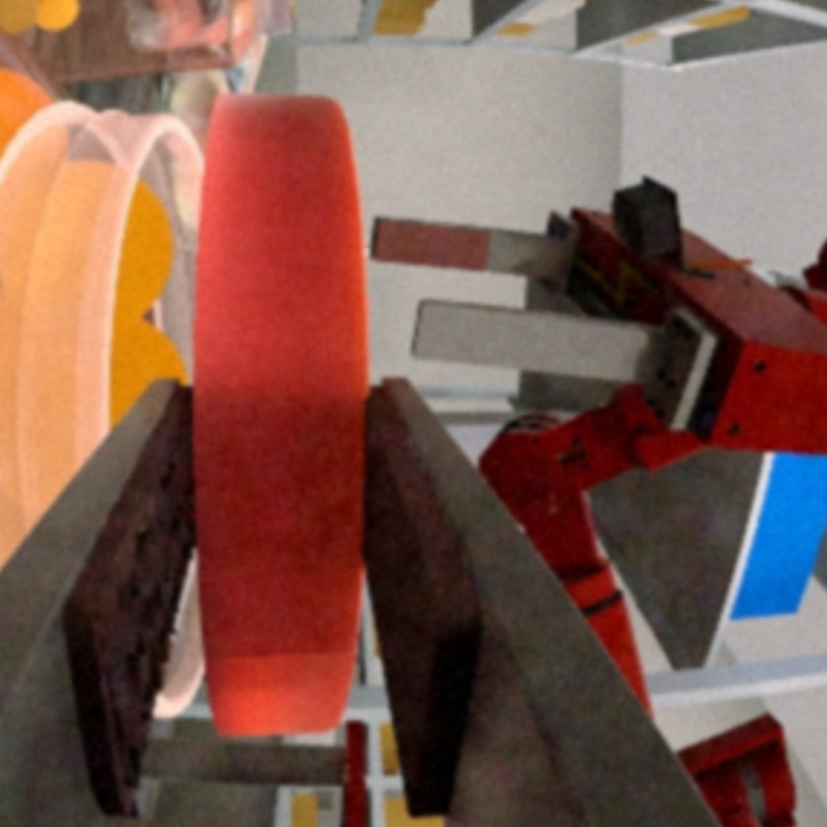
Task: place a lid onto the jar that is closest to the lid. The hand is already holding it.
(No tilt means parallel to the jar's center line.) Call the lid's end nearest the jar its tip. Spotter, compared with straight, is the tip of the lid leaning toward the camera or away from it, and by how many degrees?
Toward the camera, 4°
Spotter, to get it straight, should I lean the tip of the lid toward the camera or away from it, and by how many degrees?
Away from the camera, 4°
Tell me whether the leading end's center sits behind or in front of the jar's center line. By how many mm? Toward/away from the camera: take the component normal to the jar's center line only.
Unclear from this view: somewhere between 10.0 mm in front and 4.0 mm behind. A closer look or another angle would help.
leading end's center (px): x=226, y=414
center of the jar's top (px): x=191, y=415
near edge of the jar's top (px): x=101, y=416
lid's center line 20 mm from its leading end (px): x=325, y=414
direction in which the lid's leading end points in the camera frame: [-1.00, 0.00, 0.00]
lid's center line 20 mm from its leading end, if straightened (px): x=325, y=414
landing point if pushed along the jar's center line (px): x=189, y=414
